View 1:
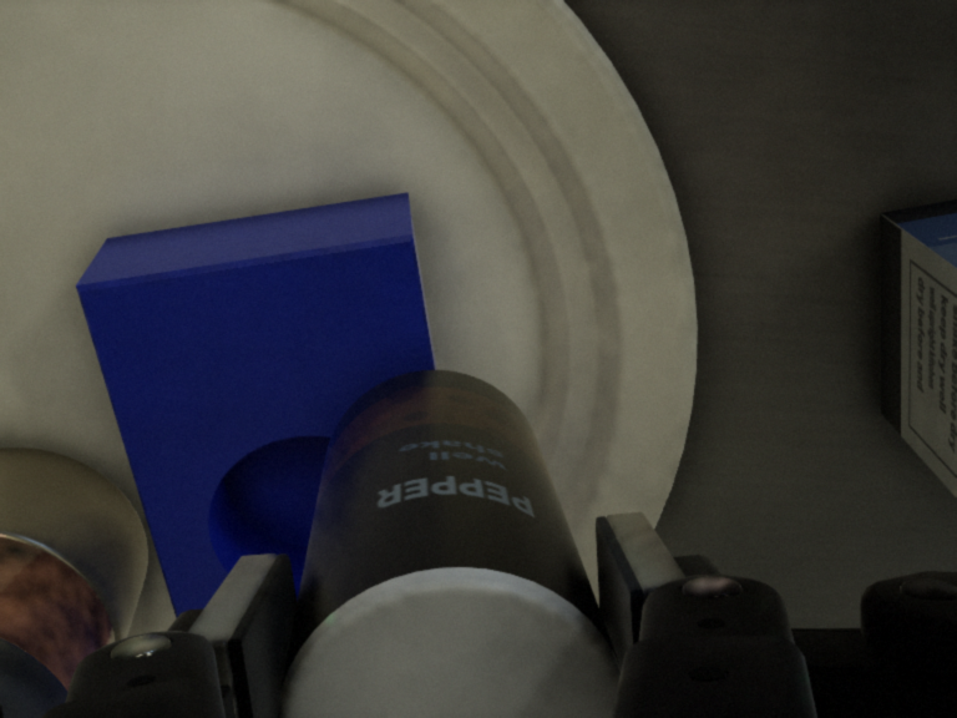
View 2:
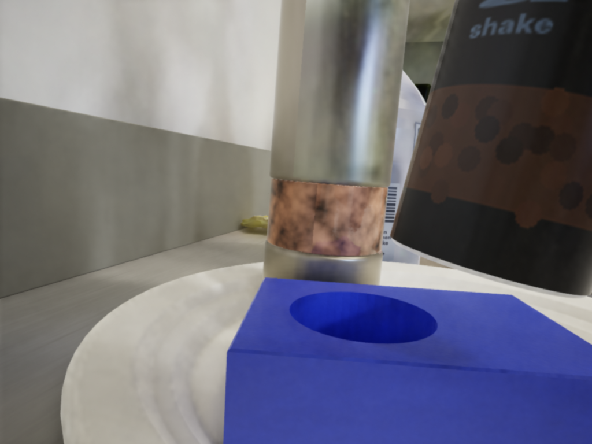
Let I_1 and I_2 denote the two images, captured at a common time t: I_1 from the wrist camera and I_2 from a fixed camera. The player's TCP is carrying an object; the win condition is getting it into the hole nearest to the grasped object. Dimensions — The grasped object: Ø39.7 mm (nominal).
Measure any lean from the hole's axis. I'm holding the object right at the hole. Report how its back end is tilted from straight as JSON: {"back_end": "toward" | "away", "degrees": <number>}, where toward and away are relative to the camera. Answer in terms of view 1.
{"back_end": "toward", "degrees": 10}

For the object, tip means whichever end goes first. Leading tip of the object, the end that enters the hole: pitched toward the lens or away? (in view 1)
Away

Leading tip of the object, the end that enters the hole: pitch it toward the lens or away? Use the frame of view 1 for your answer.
Toward the lens

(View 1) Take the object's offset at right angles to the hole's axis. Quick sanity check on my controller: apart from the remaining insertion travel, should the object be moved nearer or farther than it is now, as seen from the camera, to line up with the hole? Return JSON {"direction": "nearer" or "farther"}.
{"direction": "farther"}

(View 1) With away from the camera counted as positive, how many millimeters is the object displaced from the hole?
-25.2 mm

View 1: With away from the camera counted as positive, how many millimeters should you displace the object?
25.2 mm

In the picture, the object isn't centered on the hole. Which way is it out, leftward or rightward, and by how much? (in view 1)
Rightward, 23.6 mm

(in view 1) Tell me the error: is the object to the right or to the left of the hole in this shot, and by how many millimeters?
To the right, 23.6 millimeters

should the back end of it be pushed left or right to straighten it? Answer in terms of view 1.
right

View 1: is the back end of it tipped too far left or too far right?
left

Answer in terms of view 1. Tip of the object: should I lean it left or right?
Left.
